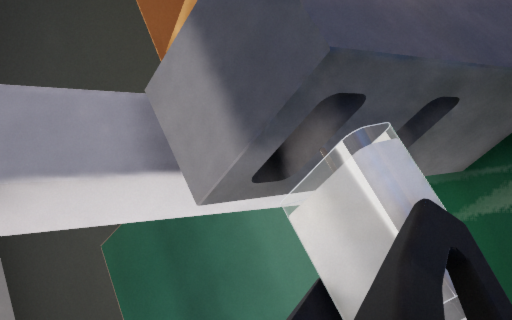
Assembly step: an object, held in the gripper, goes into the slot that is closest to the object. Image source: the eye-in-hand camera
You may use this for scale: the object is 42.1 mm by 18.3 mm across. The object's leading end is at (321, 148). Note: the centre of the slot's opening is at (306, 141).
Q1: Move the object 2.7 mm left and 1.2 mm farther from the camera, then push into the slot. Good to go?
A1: Not yet. Tilt the object's rear end 4 deg closer to the camera, pivoting on its leading end. Turn it 7 deg clockwise, as seen from its rear end. Then make that move, and slide it straight in.
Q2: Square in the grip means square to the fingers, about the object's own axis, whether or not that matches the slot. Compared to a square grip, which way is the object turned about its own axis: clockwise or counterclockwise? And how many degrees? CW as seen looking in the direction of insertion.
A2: counterclockwise, 7 deg
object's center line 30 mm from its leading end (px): (374, 238)
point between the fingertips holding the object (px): (386, 253)
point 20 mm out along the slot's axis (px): (339, 197)
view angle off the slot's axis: 67 deg
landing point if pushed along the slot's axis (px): (313, 135)
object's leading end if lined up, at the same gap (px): (314, 154)
